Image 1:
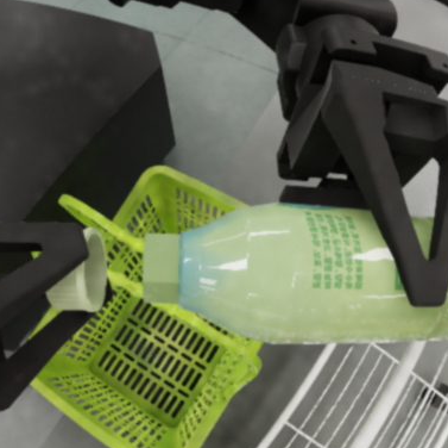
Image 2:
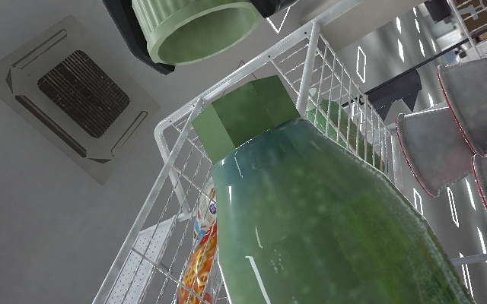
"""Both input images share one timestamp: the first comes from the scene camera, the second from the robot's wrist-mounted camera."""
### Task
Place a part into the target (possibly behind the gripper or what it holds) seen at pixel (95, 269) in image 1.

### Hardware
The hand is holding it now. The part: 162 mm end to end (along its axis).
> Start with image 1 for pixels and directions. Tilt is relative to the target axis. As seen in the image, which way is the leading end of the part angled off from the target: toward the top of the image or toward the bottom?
top
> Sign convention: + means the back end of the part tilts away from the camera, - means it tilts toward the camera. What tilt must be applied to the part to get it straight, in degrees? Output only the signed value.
-5
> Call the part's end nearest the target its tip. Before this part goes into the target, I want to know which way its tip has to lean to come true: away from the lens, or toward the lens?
Away from the lens
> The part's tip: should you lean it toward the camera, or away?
away
